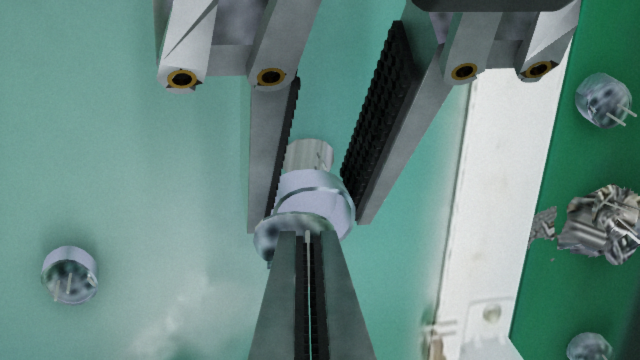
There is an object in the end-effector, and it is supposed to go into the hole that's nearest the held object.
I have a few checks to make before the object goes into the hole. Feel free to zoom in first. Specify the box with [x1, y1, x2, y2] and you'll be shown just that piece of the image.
[140, 120, 380, 360]
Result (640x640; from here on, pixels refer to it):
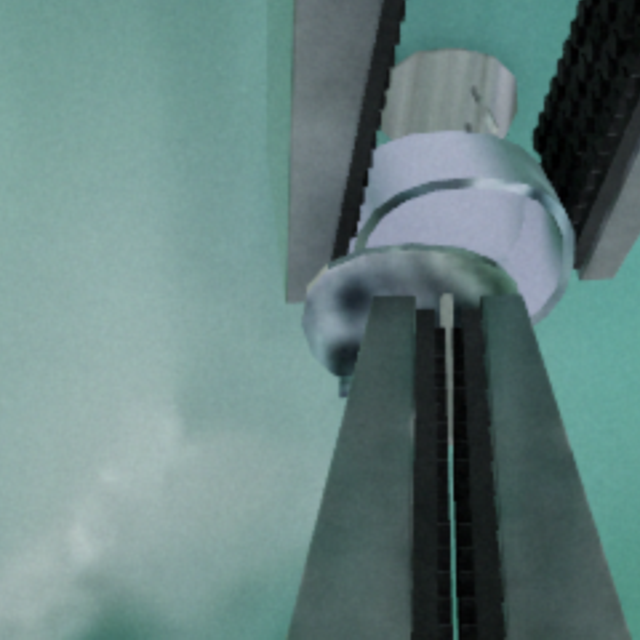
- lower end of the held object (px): [413, 315]
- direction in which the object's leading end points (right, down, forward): [-0.03, -0.58, 0.81]
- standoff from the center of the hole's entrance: 13.8 mm
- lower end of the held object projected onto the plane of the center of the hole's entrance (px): [390, 253]
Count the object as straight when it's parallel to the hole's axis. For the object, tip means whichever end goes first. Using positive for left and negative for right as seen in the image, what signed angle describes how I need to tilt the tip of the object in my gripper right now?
13°
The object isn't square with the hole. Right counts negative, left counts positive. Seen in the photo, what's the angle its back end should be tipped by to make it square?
-13°
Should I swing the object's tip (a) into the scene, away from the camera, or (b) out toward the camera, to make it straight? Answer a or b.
a
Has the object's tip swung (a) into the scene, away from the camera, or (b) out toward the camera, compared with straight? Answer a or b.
b
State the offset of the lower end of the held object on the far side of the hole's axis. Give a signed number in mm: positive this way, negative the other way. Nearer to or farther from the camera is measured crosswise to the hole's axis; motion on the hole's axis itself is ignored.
-5.0
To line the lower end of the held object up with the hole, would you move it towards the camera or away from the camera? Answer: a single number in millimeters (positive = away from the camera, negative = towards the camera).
5.0
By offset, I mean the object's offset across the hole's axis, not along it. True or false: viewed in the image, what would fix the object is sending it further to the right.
True
